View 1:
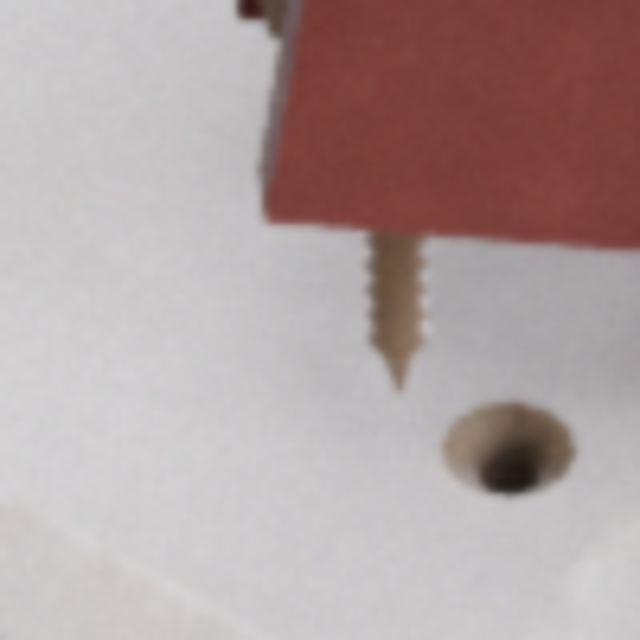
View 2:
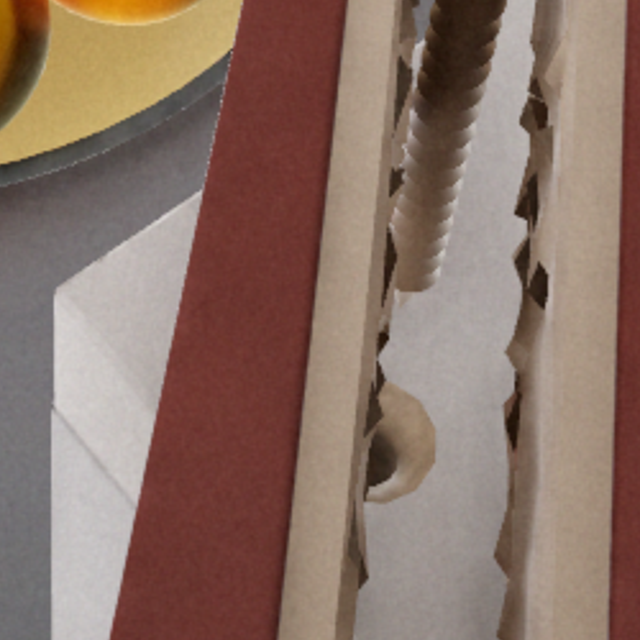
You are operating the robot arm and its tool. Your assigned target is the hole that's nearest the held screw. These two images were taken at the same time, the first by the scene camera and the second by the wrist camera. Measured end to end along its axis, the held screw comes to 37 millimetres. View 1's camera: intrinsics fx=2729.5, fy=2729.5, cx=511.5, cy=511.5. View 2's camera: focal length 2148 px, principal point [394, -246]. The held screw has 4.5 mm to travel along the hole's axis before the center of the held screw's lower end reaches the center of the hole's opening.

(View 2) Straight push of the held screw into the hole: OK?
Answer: No. Shift the held screw 6.2 mm towards the camera. Then guide it straight in.

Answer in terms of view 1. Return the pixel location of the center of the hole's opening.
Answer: [508, 448]

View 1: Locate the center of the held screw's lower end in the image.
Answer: [399, 395]

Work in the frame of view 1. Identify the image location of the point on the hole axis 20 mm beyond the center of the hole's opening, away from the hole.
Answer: [510, 182]

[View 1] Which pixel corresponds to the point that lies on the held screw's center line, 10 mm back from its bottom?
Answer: [395, 262]

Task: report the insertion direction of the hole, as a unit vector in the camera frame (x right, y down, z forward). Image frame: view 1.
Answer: [-0.01, 0.68, 0.73]

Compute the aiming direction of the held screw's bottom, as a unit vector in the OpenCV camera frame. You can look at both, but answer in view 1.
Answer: [-0.01, 0.68, 0.73]

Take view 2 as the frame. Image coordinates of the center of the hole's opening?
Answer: [371, 440]

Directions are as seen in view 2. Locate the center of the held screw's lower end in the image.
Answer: [400, 308]

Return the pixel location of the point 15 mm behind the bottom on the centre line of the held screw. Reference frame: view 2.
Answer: [432, 167]

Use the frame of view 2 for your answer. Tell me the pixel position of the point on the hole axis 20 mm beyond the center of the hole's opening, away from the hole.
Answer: [411, 260]

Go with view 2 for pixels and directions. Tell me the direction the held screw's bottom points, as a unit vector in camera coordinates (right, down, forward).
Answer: [-0.11, 0.69, 0.72]

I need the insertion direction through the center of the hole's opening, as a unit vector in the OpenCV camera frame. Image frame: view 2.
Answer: [-0.11, 0.69, 0.71]

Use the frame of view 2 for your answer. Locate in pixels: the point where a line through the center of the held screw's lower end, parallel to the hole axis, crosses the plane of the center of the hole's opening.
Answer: [391, 346]

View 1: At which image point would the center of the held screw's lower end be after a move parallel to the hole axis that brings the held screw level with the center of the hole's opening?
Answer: [401, 451]

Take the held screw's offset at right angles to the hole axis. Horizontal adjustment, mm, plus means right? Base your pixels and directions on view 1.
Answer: 6.2 mm

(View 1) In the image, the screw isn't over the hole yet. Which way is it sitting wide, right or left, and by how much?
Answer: Left, 6.2 mm
